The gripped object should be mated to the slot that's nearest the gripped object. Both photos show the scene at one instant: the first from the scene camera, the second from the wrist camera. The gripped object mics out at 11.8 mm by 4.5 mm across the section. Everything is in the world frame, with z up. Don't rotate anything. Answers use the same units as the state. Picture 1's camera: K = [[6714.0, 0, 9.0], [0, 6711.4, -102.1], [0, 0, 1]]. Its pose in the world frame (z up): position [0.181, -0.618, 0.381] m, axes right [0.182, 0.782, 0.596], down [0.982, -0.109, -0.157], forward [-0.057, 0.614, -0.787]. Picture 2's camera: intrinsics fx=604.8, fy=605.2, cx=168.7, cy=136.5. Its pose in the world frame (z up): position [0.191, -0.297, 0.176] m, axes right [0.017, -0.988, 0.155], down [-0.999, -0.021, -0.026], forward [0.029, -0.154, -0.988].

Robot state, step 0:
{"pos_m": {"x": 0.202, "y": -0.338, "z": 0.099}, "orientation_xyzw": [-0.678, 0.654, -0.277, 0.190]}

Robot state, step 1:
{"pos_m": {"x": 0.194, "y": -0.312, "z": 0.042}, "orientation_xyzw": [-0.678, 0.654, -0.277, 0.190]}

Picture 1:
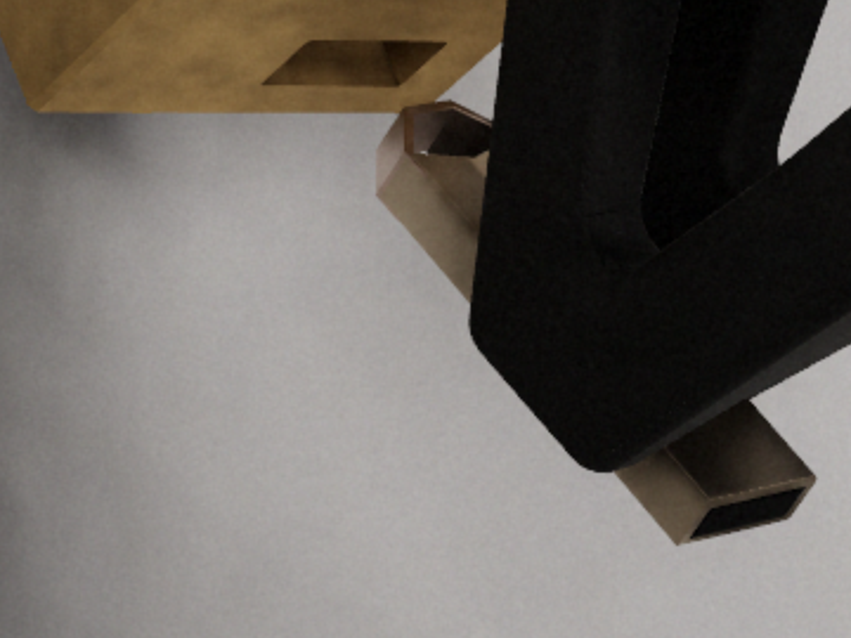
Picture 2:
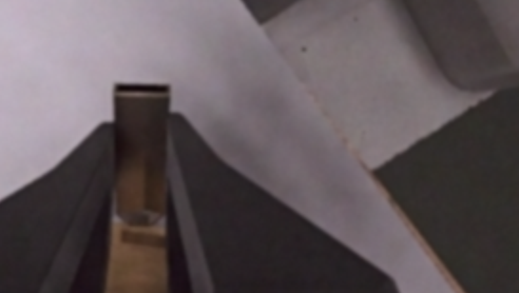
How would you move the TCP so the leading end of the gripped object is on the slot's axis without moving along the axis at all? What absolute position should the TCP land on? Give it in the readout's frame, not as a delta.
{"x": 0.194, "y": -0.315, "z": 0.042}

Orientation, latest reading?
[-0.678, 0.654, -0.277, 0.190]

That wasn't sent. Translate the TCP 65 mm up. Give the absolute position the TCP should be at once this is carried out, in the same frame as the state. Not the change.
{"x": 0.194, "y": -0.312, "z": 0.107}

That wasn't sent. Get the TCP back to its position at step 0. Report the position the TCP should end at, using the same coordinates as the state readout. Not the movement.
{"x": 0.202, "y": -0.338, "z": 0.099}
